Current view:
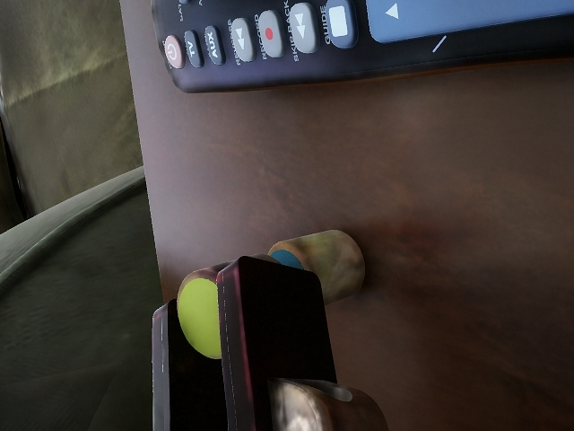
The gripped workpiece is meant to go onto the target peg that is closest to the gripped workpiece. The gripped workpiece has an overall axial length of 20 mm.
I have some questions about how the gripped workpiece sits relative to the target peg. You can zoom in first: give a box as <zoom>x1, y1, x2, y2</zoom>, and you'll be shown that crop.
<zoom>170, 170, 350, 350</zoom>
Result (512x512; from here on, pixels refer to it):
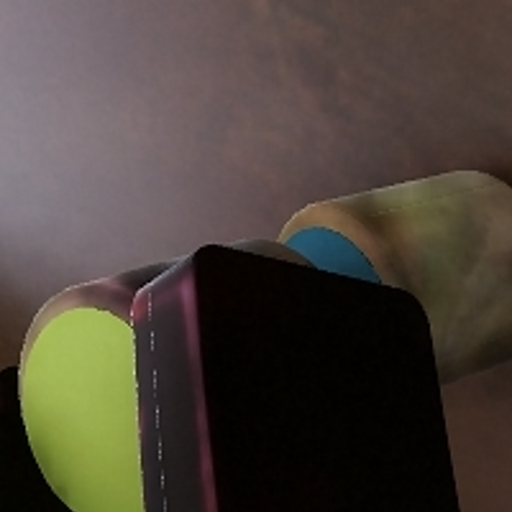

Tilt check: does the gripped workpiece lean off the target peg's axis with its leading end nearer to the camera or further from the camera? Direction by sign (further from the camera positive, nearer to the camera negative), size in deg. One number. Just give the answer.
10

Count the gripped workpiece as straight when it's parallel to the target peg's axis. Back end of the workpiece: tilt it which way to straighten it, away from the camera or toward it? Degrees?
Away from the camera, 10°

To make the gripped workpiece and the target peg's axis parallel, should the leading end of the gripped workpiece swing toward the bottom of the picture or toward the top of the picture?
Down

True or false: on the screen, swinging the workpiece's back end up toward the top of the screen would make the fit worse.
False
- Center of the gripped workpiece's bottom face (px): (274, 348)
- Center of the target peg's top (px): (331, 309)
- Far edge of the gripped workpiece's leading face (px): (199, 371)
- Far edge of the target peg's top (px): (268, 329)
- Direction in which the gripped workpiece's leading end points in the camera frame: [0.62, -0.13, 0.77]
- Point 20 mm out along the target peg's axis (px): (132, 367)
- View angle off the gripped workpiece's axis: 44 degrees
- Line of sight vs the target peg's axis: 51 degrees
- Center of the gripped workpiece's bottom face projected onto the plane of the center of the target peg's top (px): (335, 329)
